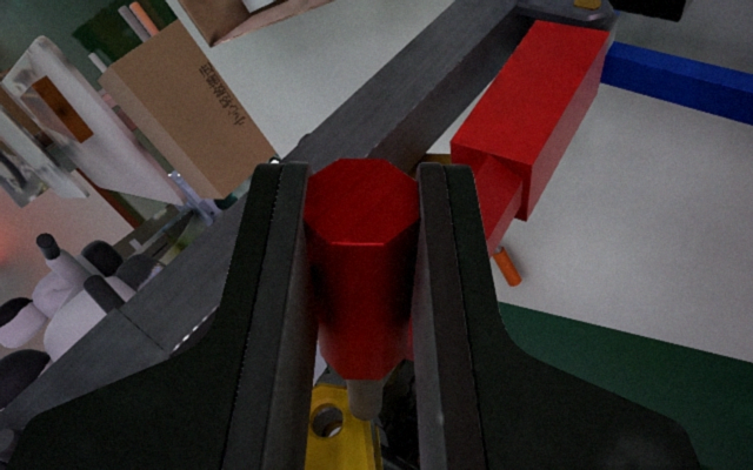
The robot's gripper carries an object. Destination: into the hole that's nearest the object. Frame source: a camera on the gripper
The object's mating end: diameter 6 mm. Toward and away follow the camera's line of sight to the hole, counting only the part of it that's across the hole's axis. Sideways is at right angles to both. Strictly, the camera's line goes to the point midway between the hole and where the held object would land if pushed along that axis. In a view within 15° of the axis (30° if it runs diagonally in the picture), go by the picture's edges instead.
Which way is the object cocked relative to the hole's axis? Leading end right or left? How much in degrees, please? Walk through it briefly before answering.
Leading end at (365, 409)
50 mm back along its center line: (361, 235)
If it were straight, that would be at (292, 243)
The difference has a component of 62.5 px right
At about 9.17 px/mm, that's 62.5 / 9.17 = 6.8 mm
Its back end leans asin(6.8 / 50) = 8° that way, so its leading end points left
So: Left, 8°
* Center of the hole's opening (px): (325, 418)
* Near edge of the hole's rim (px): (333, 434)
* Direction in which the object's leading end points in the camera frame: [-0.01, 0.64, 0.77]
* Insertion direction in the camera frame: [0.14, 0.62, 0.77]
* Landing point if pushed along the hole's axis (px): (367, 414)
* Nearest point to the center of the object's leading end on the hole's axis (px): (322, 413)
